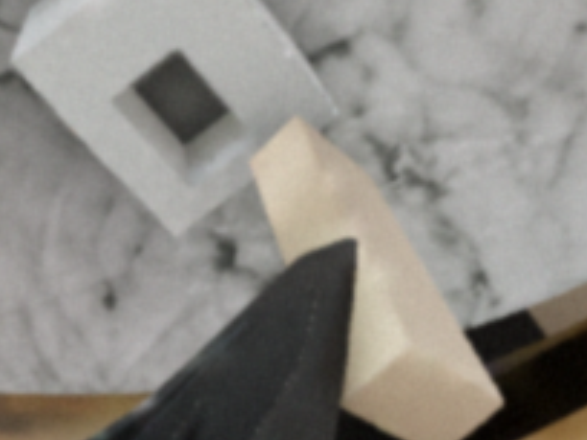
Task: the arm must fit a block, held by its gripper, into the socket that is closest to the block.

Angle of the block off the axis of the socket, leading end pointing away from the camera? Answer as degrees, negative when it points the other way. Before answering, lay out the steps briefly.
If it were straight, the block would be seen about 29° from end-on
It's seen about 33° from end-on
Its rear end leans 33 - 29 = 4° away from the camera, so its leading end points towards the camera
Answer: -4
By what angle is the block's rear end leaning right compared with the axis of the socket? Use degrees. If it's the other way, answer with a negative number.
1
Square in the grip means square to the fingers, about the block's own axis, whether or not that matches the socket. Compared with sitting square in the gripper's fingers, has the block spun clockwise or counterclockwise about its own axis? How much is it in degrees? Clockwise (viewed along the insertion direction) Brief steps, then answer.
Across its leading end, its midline runs from (287, 191) to (334, 145)
Square in the fingers, that would run from (284, 189) to (337, 147)
So it's rolled about 7° counterclockwise
Answer: 7 degrees counterclockwise
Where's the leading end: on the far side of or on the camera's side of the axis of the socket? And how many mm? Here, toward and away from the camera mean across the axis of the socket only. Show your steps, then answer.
Leading end at (310, 168), socket at (184, 120)
Gap along the axis ≈ 16.4 mm
Pushed straight in, it lands at (297, 138)
Its miss has a component of 50.9 px away from the camera
Scale that way ≈ 3.89 px/mm
Offset = 50.9 / 3.89 = 13.1 mm
Answer: 13.1 mm to the far side
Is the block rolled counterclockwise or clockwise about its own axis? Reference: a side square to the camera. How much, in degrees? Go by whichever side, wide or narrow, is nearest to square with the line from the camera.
22 degrees counterclockwise
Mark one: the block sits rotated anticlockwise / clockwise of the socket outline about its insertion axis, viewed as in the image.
anticlockwise
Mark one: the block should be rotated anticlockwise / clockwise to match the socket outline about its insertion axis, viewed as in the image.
clockwise
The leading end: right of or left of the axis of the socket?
right
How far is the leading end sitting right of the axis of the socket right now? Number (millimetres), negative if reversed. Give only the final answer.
23.9
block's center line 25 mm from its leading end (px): (340, 230)
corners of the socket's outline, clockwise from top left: (109, 100), (177, 47), (257, 140), (191, 189)
